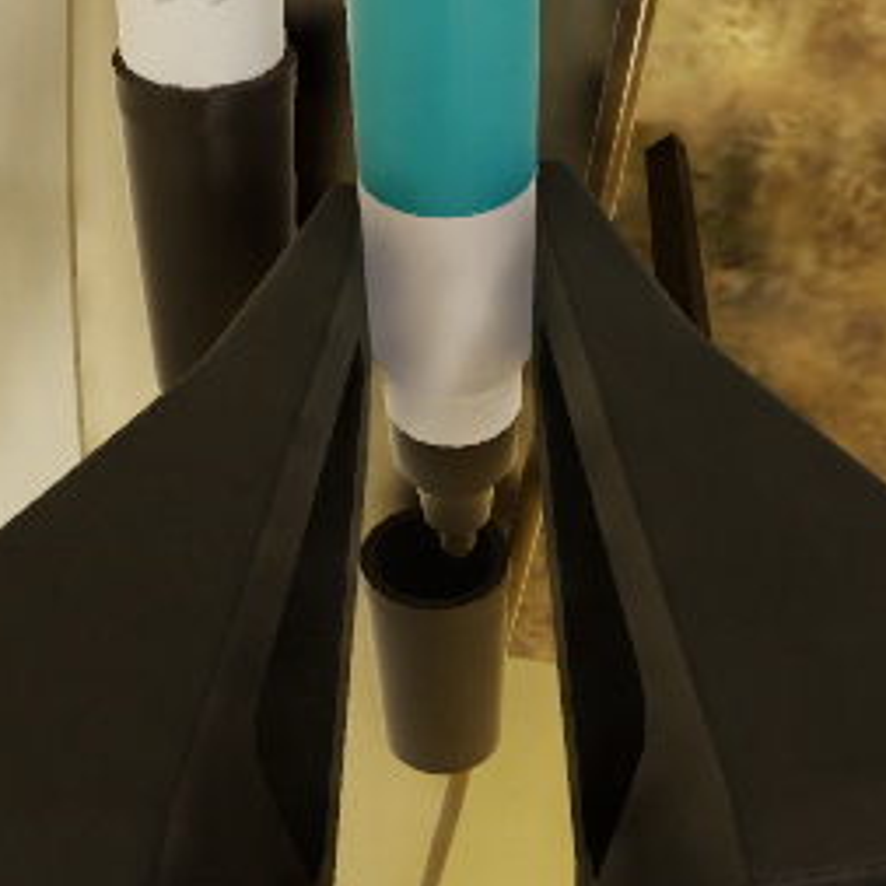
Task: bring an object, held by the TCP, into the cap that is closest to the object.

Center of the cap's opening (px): (434,555)
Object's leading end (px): (458,552)
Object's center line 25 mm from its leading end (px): (453,410)
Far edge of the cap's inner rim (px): (433,514)
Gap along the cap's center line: 2.8 mm
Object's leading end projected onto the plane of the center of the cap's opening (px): (458,567)
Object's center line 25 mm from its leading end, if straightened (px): (454,394)
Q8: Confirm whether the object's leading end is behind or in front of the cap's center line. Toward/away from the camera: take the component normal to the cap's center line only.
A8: In front
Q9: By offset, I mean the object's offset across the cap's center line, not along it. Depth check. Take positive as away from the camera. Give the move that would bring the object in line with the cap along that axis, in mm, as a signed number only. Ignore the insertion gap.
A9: +2.1
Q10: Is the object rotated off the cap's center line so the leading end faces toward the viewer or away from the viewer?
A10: Away
